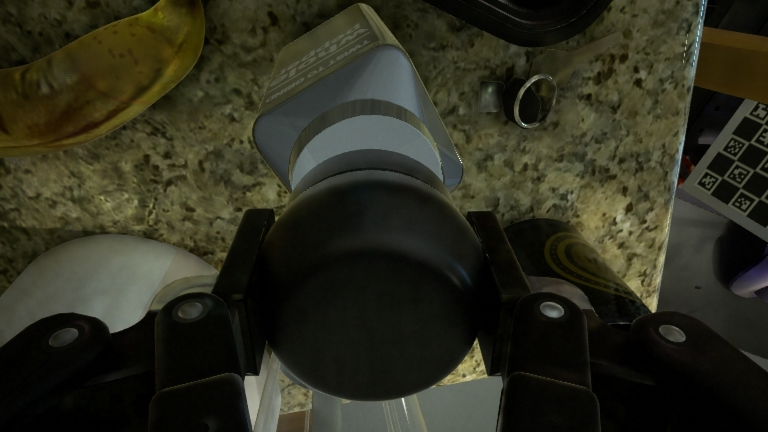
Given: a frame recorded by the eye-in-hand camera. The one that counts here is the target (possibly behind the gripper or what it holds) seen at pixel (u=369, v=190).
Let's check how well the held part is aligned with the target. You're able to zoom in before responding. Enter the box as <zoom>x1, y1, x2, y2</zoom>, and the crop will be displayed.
<zoom>200, 100, 530, 430</zoom>
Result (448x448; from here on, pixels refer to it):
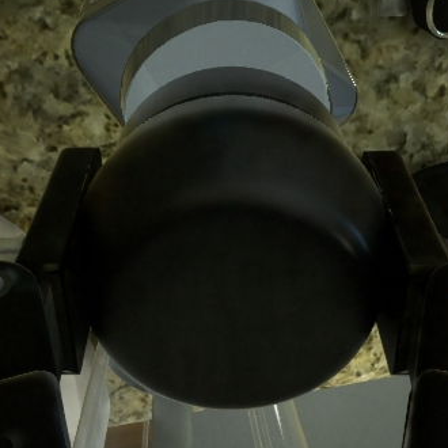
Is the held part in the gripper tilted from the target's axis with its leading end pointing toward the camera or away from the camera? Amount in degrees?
0°
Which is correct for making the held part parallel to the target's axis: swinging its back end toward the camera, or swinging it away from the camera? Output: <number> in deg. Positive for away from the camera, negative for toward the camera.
0
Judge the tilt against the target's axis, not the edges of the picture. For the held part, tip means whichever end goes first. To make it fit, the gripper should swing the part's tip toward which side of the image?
Left
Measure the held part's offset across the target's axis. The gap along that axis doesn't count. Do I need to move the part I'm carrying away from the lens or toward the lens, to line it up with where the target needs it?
I need to move it toward the lens.
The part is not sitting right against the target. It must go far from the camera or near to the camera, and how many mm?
Near to the camera, by 10.2 mm.
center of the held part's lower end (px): (231, 173)
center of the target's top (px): (229, 122)
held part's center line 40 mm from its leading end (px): (235, 305)
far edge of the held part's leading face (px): (249, 265)
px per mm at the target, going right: 5.0
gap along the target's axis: 2.5 mm
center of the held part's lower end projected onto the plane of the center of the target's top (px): (230, 167)
